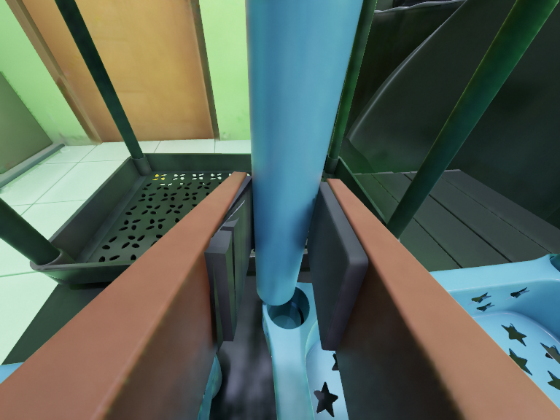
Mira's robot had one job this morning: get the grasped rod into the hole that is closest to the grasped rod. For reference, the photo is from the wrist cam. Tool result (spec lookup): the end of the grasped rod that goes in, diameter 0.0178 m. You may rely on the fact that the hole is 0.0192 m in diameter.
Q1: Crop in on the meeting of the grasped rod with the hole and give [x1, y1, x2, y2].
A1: [120, 140, 360, 380]
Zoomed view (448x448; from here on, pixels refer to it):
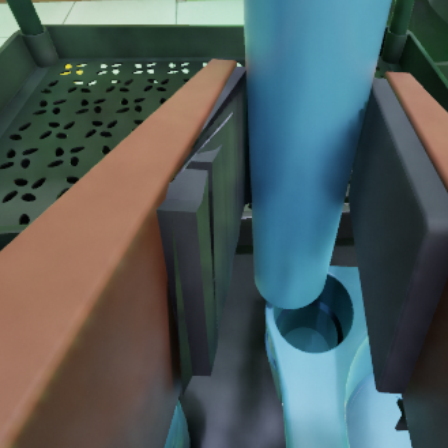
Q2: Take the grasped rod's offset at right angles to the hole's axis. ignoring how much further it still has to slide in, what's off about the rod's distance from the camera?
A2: it's too far
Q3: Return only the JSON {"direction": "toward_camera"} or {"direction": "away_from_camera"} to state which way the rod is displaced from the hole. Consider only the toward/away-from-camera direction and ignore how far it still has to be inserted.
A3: {"direction": "away_from_camera"}
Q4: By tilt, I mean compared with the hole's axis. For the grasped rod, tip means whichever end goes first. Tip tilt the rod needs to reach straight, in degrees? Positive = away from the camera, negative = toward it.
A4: +5°
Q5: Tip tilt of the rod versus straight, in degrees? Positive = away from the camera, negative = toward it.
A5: -5°
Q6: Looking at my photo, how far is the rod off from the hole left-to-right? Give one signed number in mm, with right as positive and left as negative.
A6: -6.7 mm
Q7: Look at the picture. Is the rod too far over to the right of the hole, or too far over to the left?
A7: left
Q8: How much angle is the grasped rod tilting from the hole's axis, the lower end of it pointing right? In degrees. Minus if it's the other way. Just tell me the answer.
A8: 0
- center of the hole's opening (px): (313, 307)
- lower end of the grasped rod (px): (289, 276)
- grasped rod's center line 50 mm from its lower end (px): (305, 109)
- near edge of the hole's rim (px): (308, 352)
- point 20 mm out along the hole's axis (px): (321, 267)
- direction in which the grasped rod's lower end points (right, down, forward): [-0.07, 0.79, 0.60]
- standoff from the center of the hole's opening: 3.3 mm
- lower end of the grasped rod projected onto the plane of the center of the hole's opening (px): (289, 282)
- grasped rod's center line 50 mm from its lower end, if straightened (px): (301, 124)
